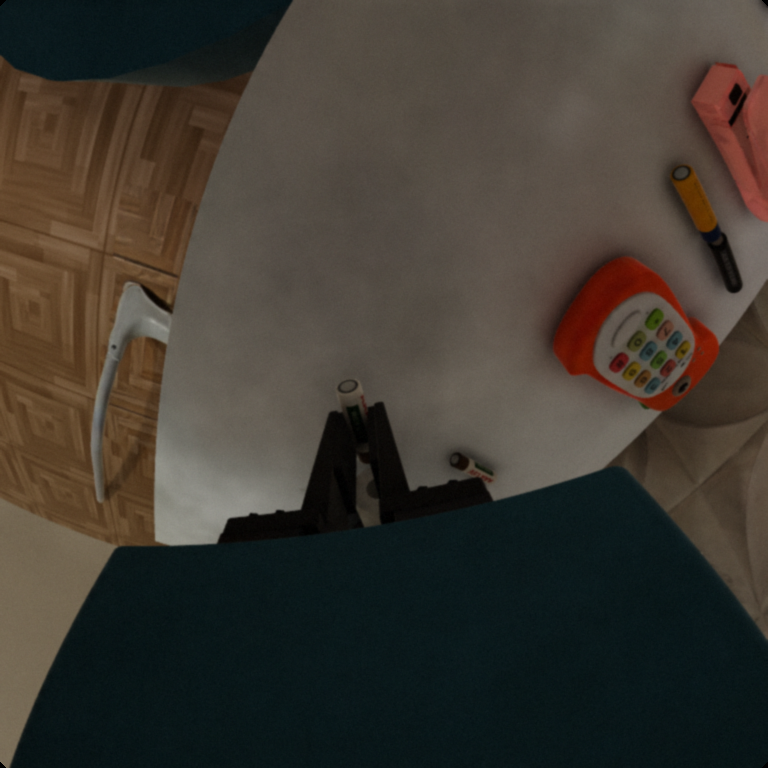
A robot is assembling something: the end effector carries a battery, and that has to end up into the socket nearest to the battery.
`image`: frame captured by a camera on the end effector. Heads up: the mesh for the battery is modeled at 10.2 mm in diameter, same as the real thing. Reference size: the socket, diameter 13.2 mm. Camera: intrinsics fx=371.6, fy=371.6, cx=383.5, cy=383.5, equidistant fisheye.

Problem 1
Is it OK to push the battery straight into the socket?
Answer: Yes. It's lined up and straight, so guide it straight in.
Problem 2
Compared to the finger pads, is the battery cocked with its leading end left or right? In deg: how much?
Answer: 0°
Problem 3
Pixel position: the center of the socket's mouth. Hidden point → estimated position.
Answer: [378, 488]
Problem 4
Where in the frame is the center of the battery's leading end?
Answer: [369, 457]
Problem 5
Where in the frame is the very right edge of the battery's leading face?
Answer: [379, 454]
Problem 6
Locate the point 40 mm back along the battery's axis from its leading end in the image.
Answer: [350, 394]
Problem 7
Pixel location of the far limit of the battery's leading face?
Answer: [367, 450]
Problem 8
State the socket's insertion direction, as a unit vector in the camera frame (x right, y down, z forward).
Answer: [0.16, 0.75, 0.65]
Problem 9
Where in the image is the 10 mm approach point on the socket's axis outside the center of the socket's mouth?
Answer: [375, 477]
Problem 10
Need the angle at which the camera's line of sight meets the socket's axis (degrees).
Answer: 34°
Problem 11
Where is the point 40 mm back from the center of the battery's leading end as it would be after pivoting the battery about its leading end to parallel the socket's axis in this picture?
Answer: [350, 395]
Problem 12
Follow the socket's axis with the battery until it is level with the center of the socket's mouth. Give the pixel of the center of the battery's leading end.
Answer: [378, 487]
